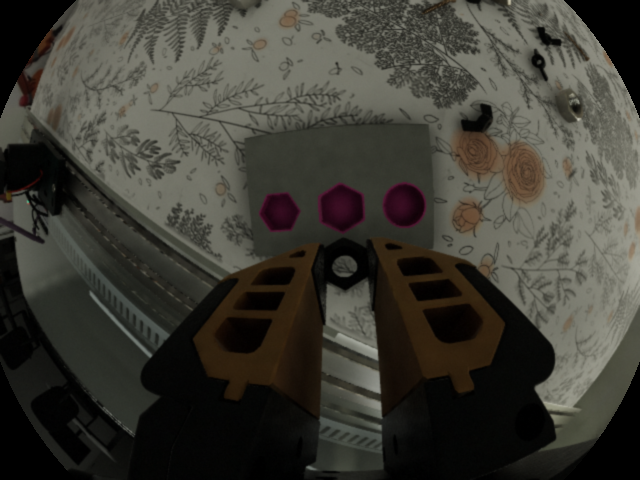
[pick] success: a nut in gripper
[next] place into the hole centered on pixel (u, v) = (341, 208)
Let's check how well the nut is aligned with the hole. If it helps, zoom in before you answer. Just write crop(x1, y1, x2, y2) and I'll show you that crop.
crop(230, 140, 470, 380)
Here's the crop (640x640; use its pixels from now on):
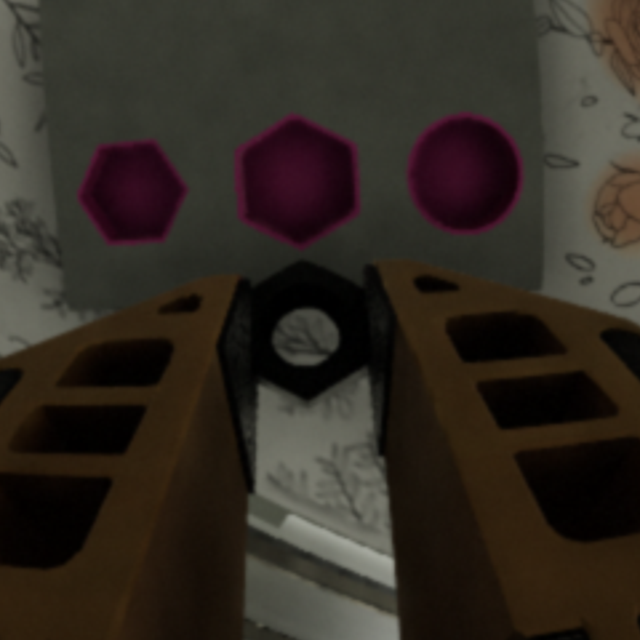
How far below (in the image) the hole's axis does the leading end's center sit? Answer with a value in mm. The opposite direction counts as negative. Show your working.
Leading end at [306, 343], hole at [297, 182]
Gap along the axis ≈ 26.3 mm
Pushed straight in, it lands at [308, 297]
Its miss has a component of 115.5 px down in the image
Scale that way ≈ 5.29 px/mm
Offset = 115.5 / 5.29 = 21.8 mm
Answer: 21.8
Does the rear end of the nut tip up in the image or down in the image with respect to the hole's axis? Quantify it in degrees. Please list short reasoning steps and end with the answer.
Leading end at [306, 343]
10 mm back along its center line: [305, 327]
If it were straight, that would be at [305, 368]
The difference has a component of 36.4 px up in the image
At about 6.99 px/mm, that's 36.4 / 6.99 = 5.2 mm
Its rear end leans asin(5.2 / 10) = 31° that way, so its leading end points down in the image
Answer: up, 31°
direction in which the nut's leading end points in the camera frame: [0.12, 0.33, 0.94]
